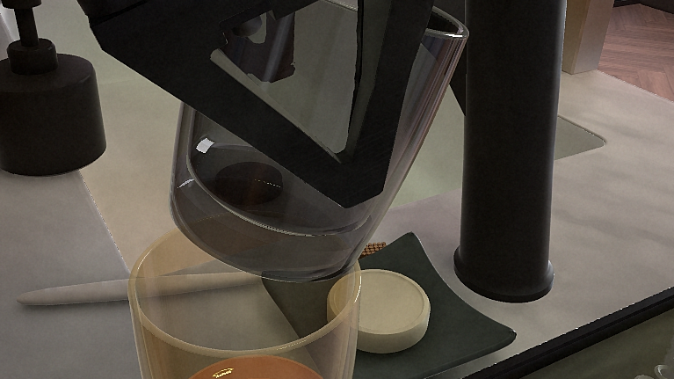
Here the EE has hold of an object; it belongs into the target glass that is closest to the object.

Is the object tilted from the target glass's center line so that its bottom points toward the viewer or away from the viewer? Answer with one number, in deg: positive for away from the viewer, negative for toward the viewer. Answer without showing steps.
-4
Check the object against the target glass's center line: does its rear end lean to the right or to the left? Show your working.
Bottom at (264, 226)
50 mm back along its center line: (315, 81)
If it were straight, that would be at (261, 77)
The difference has a component of 54.0 px to the right
At about 3.52 px/mm, that's 54.0 / 3.52 = 15.3 mm
Its rear end leans asin(15.3 / 50) = 18° that way, so its bottom points to the left
So: Right
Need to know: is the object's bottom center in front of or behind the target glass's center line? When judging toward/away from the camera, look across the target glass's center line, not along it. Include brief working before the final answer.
Bottom at (264, 226), target glass at (246, 271)
Gap along the axis ≈ 9.7 mm
Pushed straight in, it lands at (265, 251)
Its miss has a component of 19.7 px away from the viewer
Scale that way ≈ 1.9 px/mm
Offset = 19.7 / 1.9 = 10.4 mm
So: Behind
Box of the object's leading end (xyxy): [167, 177, 355, 286]
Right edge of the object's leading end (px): (354, 248)
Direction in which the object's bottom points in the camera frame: [-0.33, 0.86, 0.40]
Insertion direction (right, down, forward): [-0.04, 0.86, 0.51]
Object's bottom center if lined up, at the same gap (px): (245, 246)
